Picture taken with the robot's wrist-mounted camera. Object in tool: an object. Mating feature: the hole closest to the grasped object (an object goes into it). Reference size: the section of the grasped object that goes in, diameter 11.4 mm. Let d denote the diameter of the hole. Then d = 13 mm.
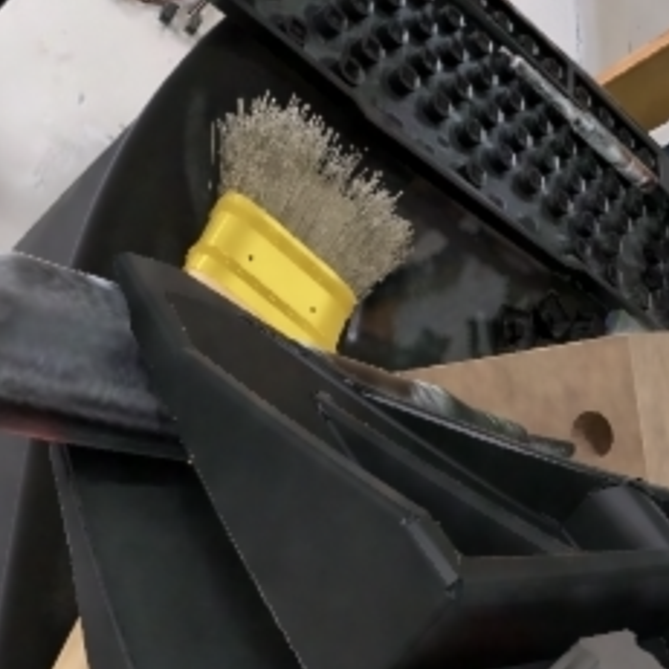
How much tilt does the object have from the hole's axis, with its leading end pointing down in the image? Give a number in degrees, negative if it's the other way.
10
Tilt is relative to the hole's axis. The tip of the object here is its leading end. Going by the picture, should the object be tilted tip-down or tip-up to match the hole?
tip-up
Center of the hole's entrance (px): x=591, y=435
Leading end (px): x=568, y=449
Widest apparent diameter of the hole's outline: 49 px
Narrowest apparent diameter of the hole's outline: 41 px
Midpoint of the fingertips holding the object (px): x=151, y=342
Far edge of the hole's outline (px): x=571, y=439
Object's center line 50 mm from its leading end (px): x=434, y=430
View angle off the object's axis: 33 degrees
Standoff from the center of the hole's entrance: 12.0 mm
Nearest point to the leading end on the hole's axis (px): x=566, y=440
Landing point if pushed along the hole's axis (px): x=594, y=444
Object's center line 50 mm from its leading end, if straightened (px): x=431, y=475
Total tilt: 11 degrees
